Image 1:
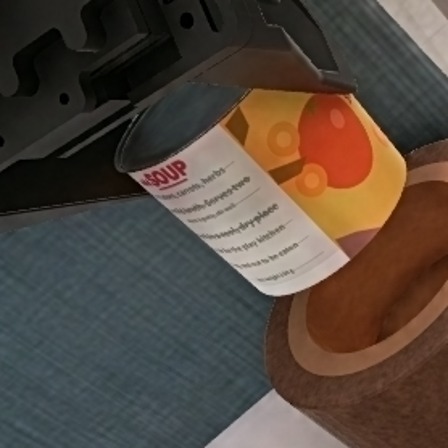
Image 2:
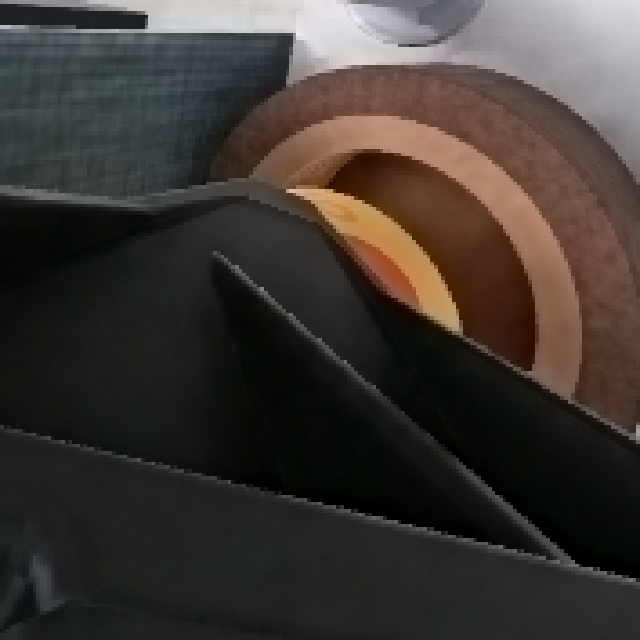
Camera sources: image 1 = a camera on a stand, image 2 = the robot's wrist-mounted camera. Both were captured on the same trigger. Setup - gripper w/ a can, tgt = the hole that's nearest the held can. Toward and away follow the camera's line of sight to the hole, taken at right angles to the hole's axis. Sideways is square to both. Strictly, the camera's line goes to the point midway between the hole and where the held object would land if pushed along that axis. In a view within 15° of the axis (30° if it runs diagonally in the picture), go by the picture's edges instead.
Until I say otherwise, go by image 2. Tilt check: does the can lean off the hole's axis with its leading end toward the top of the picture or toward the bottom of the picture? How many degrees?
Down, 4 degrees

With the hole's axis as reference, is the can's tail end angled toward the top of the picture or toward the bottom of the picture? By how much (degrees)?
Up, 4 degrees

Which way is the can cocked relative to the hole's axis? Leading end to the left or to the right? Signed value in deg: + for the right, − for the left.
2

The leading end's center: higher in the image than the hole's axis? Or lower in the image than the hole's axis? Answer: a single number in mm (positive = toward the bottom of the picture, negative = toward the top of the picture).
1.9
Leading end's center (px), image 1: [327, 219]
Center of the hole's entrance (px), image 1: [384, 263]
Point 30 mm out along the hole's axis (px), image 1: [320, 204]
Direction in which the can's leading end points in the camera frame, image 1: [0.57, 0.65, 0.50]
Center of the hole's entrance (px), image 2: [375, 299]
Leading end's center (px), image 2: [316, 338]
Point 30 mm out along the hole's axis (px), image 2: [313, 342]
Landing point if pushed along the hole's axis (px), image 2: [364, 305]
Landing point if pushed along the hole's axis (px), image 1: [377, 264]
